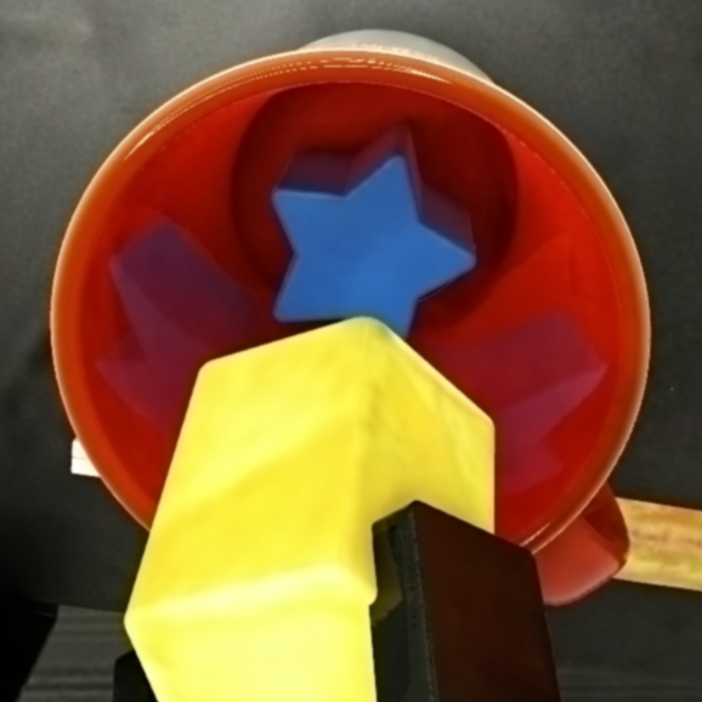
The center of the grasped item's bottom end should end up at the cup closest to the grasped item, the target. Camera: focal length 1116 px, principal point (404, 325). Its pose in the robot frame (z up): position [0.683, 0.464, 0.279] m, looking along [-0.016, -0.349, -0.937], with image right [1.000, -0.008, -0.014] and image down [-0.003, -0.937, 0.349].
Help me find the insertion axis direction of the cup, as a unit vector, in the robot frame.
[0.00, 0.00, -1.00]

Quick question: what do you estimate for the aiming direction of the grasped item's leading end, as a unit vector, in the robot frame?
[0.06, 0.34, -0.94]

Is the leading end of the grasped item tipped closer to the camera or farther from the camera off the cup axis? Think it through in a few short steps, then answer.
If it were straight, the grasped item would be seen about 26° from end-on
It's seen about 46° from end-on
Its rear end leans 46 - 26 = 20° farther from the camera, so its leading end points closer to the camera
So: closer

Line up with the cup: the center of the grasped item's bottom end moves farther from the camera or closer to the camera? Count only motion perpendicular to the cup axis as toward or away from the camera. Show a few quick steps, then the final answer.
Leading end at (341, 426), cup at (349, 358)
Gap along the axis ≈ 15.9 mm
Pushed straight in, it lands at (348, 380)
Its miss has a component of 22.6 px farther from the camera
Scale that way ≈ 6.15 px/mm
Offset = 22.6 / 6.15 = 3.7 mm
So: closer
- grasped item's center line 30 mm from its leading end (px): (313, 611)
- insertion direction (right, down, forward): [0.01, -0.35, 0.94]
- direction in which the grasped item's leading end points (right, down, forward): [0.07, -0.65, 0.76]
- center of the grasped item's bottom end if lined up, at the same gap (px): (341, 402)
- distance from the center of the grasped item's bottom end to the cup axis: 3.7 mm
